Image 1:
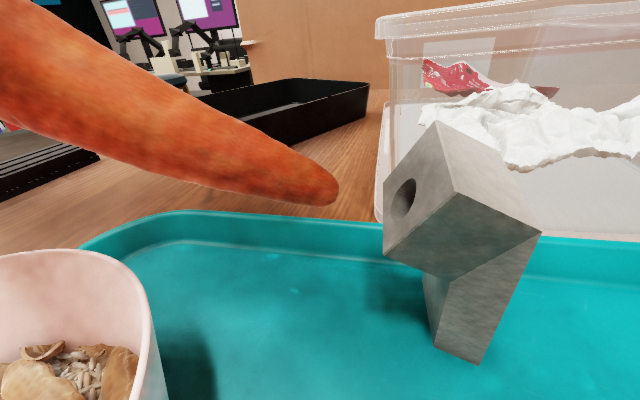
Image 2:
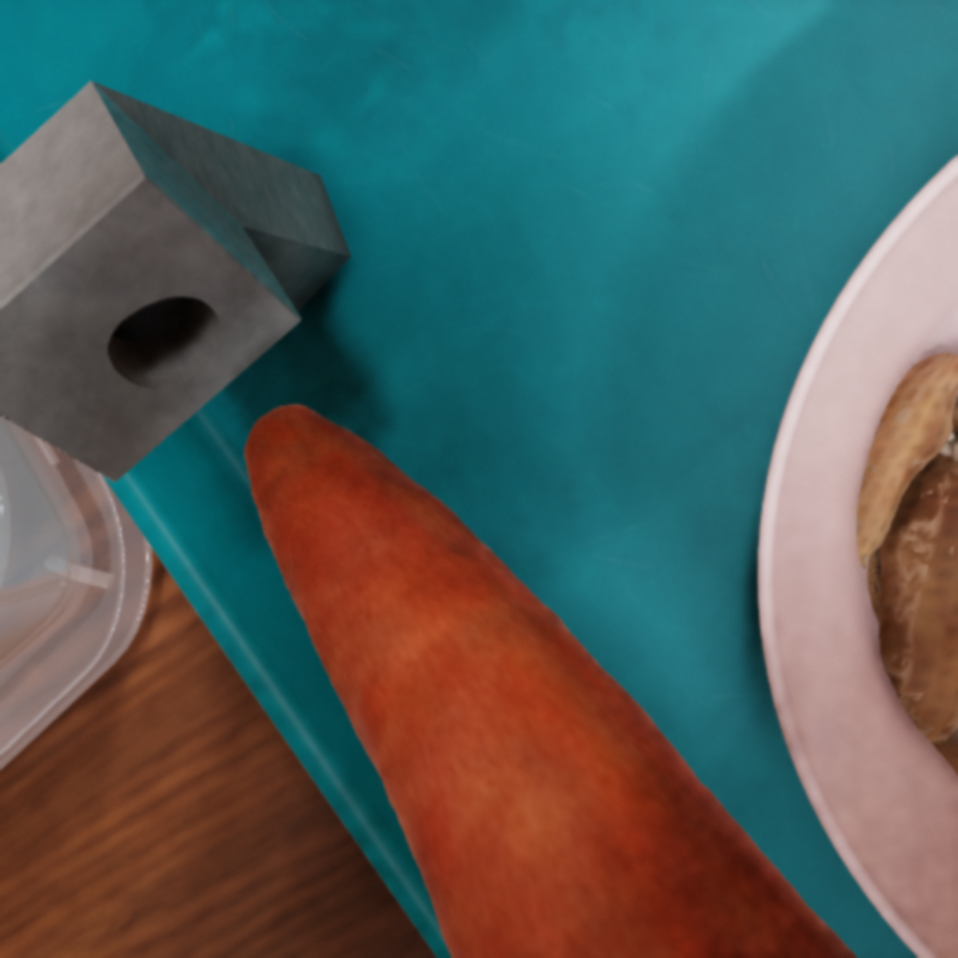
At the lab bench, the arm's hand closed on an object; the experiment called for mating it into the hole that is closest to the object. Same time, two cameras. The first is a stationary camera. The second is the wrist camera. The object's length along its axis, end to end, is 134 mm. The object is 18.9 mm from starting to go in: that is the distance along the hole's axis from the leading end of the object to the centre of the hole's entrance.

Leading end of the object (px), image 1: (338, 196)
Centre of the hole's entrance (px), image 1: (403, 199)
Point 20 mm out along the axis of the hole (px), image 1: (342, 172)
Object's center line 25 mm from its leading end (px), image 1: (253, 159)
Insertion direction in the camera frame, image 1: [0.91, 0.38, 0.15]
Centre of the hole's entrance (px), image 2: (166, 342)
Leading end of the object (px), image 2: (274, 422)
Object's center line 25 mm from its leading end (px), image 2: (364, 563)
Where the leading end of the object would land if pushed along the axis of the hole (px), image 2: (221, 328)
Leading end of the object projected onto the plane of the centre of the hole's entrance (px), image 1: (396, 221)

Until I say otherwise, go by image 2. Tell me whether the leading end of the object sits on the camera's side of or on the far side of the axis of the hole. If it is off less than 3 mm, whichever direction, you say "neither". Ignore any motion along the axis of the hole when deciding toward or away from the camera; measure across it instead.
neither

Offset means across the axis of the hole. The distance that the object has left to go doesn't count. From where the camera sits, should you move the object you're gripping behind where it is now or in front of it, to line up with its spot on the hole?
In front

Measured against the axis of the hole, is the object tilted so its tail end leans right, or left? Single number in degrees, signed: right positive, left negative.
+2.1

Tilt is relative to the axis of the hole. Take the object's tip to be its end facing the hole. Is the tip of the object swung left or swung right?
It's swung left.

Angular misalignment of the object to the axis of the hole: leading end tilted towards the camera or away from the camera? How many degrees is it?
3.8 degrees away

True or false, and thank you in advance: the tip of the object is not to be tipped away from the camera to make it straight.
True
